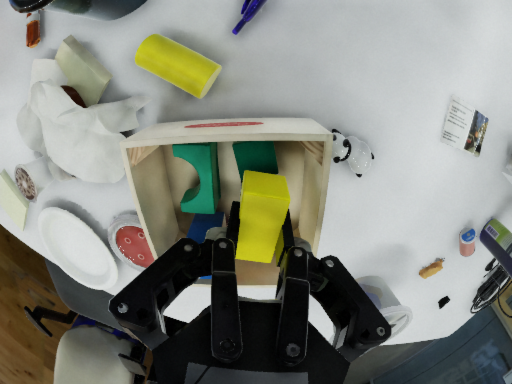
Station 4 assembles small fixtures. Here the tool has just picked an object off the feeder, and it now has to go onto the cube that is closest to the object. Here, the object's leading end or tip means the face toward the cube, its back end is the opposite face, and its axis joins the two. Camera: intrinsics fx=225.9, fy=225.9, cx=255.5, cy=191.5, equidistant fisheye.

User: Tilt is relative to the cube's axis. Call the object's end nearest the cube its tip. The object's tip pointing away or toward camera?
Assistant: toward

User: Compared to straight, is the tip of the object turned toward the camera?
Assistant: Yes

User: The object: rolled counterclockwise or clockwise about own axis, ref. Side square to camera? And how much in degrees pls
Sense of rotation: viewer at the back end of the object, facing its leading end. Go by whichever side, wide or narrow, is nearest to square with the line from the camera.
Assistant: clockwise, 8 degrees

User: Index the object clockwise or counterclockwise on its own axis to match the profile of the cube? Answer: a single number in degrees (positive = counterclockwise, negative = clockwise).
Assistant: 1

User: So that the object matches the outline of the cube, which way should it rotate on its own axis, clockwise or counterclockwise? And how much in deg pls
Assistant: counterclockwise, 1 degree

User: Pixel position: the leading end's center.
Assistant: [258, 207]

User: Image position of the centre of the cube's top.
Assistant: [257, 202]

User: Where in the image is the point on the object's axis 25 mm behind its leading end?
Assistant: [257, 229]

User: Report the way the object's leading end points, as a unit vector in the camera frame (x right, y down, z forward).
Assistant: [0.03, -0.54, 0.84]

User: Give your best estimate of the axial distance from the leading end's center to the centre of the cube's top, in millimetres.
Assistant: 6.6 mm

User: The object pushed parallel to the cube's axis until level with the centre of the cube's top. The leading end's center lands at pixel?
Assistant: [258, 202]

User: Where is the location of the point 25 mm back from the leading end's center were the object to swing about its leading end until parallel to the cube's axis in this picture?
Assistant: [258, 226]
